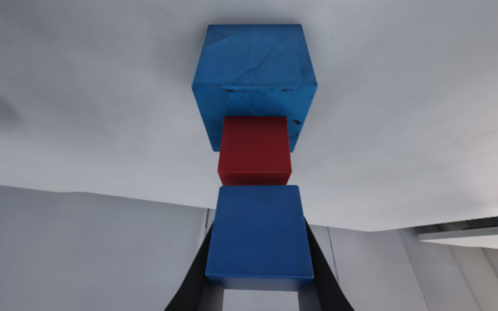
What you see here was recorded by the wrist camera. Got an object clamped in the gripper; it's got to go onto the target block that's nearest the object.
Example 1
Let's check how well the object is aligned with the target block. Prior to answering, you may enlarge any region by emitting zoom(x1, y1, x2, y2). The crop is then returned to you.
zoom(170, 121, 360, 311)
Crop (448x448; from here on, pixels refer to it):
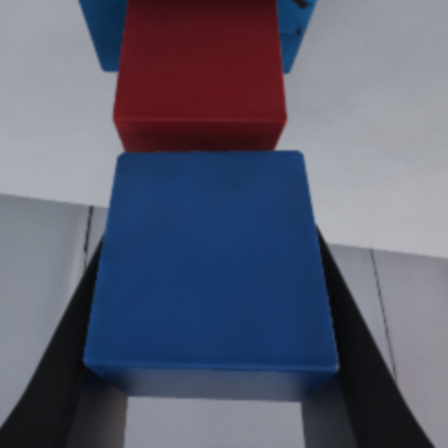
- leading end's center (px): (211, 193)
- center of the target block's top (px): (198, 154)
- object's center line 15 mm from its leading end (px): (211, 280)
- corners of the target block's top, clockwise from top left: (110, 119), (289, 122), (262, 180), (132, 177)
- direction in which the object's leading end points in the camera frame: [0.03, -0.74, 0.67]
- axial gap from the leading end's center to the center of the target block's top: 7.3 mm
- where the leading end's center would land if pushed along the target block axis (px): (210, 155)
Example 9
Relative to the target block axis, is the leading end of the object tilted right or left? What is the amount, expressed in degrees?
0.2° right
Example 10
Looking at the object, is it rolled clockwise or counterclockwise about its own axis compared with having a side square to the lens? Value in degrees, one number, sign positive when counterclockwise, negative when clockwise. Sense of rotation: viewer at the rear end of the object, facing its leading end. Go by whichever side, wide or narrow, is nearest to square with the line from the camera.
+1.6
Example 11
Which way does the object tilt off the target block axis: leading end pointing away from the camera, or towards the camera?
away
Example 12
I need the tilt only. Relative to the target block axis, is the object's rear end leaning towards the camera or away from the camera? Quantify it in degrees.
11.7° towards
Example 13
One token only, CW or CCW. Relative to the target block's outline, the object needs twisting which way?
CW
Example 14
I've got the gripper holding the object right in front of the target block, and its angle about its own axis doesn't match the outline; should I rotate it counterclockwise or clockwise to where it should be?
Rotate it 3.9° clockwise.
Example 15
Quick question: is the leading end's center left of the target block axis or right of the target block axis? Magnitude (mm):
2.4 mm right
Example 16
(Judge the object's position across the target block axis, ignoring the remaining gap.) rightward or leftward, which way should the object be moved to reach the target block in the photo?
leftward
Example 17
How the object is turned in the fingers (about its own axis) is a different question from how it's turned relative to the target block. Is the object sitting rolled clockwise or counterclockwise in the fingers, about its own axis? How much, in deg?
0.9° counterclockwise
